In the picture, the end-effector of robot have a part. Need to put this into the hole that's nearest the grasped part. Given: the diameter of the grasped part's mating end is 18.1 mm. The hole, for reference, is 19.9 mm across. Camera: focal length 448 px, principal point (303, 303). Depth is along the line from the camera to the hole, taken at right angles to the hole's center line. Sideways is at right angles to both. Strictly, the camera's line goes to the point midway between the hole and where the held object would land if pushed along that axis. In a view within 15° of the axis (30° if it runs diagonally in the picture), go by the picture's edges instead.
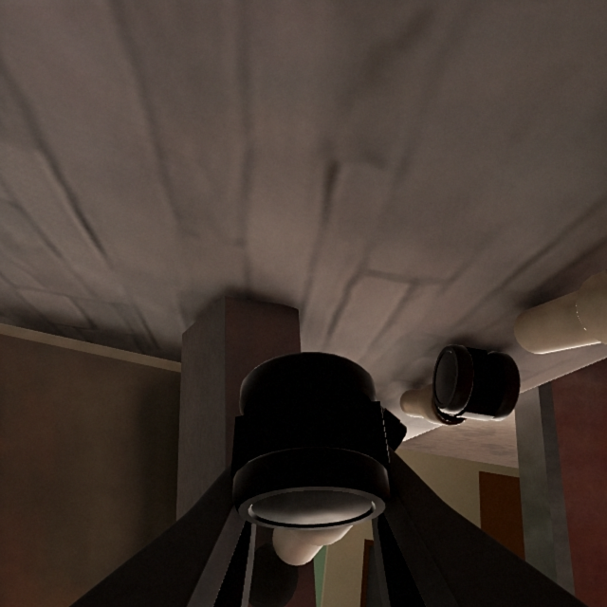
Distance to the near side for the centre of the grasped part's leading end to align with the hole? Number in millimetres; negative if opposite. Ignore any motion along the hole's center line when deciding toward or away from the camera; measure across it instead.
3.4
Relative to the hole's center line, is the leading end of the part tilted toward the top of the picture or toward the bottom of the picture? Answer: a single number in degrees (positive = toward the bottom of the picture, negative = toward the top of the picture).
12
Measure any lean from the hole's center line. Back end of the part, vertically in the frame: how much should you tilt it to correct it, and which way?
12°, down
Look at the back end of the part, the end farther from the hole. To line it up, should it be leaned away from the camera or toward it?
Away
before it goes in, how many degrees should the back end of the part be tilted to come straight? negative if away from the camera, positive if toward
-25°
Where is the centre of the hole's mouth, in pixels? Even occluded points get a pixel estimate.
(271, 576)
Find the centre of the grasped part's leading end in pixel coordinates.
(295, 539)
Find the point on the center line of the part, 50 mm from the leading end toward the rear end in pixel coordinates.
(326, 489)
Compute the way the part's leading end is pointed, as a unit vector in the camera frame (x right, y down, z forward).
[-0.17, 0.64, 0.75]
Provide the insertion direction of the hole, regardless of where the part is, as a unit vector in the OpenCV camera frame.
[-0.51, 0.32, 0.80]
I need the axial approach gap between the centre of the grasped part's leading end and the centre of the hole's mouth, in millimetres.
4.0 mm
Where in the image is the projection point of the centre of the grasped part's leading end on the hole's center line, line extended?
(277, 578)
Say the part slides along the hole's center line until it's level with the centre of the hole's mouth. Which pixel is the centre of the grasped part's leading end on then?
(289, 537)
